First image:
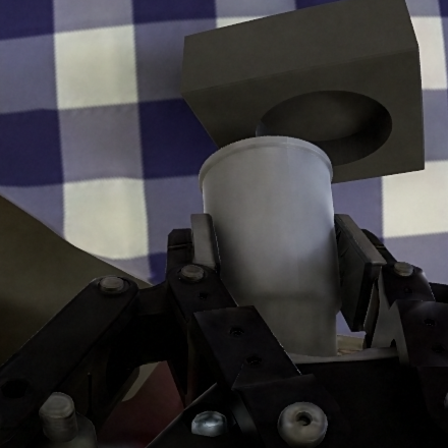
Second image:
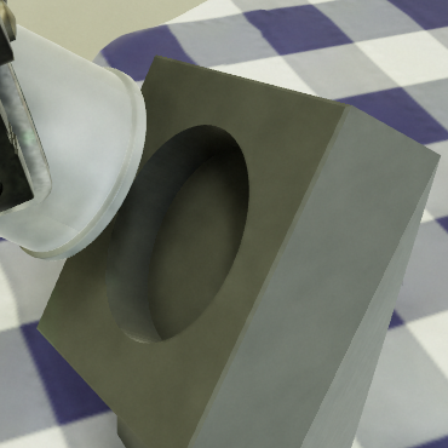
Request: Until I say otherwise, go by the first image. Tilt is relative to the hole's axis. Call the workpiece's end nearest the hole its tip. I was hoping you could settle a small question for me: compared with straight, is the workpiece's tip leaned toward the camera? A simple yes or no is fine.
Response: No
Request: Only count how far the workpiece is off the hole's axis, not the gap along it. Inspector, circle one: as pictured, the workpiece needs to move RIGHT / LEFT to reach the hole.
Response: Right
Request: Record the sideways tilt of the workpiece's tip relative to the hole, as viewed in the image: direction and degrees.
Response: Left, 4°
